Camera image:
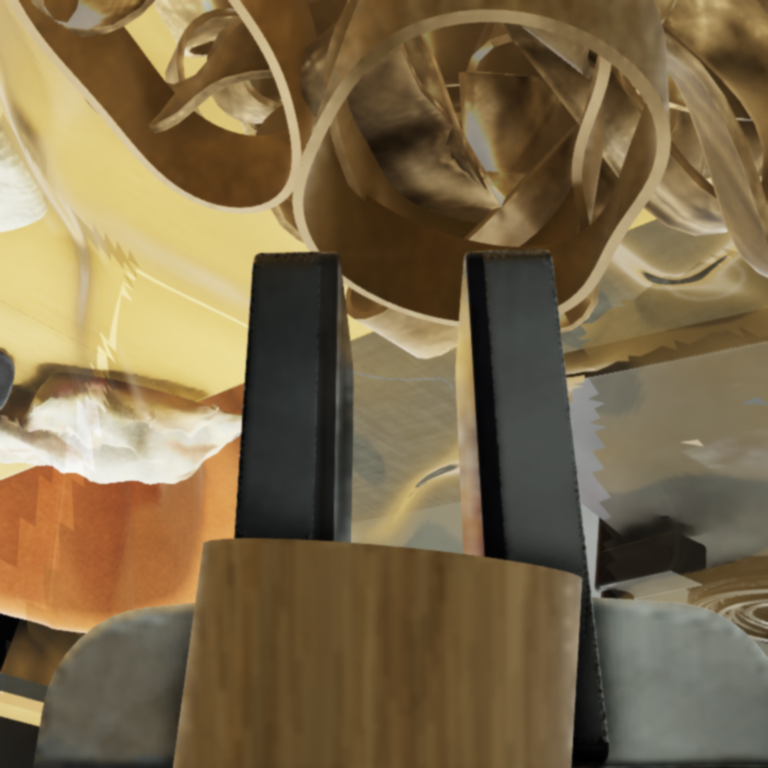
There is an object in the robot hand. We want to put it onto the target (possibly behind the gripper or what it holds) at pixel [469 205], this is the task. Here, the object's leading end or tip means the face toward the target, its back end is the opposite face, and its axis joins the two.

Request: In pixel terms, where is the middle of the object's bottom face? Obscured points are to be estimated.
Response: [408, 573]
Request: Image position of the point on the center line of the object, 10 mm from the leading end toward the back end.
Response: [405, 727]
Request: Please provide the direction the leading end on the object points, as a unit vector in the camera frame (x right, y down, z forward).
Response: [0.03, -0.97, 0.26]
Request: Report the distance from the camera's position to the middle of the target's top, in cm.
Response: 9.0 cm
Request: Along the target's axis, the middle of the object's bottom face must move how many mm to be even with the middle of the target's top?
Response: 40.1 mm
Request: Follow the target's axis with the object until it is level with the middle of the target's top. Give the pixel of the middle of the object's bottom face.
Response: [481, 145]
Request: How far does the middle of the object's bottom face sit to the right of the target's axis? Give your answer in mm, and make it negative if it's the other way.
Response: 0.1
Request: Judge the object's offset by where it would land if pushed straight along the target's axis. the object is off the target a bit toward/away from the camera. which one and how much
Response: toward, 8.3 mm
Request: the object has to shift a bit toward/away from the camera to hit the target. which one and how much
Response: away, 8.3 mm
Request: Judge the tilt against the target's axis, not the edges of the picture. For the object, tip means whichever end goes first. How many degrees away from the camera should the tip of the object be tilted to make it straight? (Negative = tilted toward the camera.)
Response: 14°
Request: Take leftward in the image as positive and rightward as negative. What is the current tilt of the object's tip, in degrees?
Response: 8°
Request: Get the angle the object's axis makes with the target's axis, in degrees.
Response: 16°
